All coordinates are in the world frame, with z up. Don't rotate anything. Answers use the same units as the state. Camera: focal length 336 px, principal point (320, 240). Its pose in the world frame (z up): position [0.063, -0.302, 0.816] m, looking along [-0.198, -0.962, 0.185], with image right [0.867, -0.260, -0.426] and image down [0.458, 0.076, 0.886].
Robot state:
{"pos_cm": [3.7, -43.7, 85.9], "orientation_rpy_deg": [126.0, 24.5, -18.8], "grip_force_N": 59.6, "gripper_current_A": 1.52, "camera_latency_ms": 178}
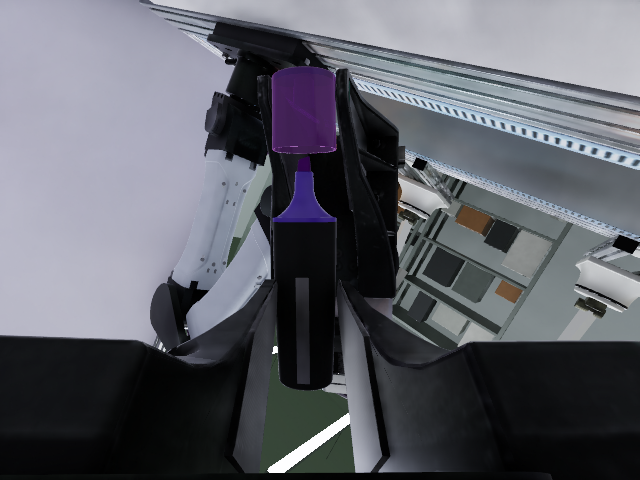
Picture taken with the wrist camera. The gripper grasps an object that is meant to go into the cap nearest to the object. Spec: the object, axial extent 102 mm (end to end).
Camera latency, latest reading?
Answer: 178 ms
